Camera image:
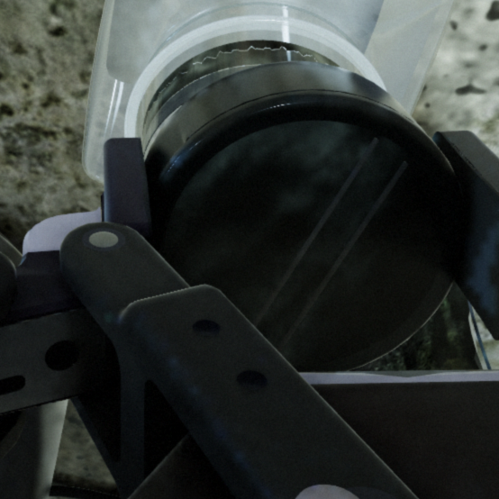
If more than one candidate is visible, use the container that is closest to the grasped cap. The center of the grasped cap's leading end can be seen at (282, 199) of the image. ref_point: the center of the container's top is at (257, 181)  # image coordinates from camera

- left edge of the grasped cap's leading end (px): (137, 215)
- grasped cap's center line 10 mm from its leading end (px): (292, 223)
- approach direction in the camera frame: [0.13, -0.56, 0.82]
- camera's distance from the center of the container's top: 17.6 cm
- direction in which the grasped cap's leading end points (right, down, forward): [0.02, -0.38, 0.92]
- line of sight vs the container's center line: 37°
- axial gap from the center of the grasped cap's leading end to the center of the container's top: 7.3 mm
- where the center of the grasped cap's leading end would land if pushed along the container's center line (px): (280, 176)
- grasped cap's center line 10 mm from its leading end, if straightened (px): (285, 233)
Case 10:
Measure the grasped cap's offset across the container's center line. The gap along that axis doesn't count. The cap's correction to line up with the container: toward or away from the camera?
Away
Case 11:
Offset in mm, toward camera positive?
1.1 mm
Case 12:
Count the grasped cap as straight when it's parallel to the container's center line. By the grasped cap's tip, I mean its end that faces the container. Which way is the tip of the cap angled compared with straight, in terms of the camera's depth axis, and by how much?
Away from the camera, 11°
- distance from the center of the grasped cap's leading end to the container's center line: 4.6 mm
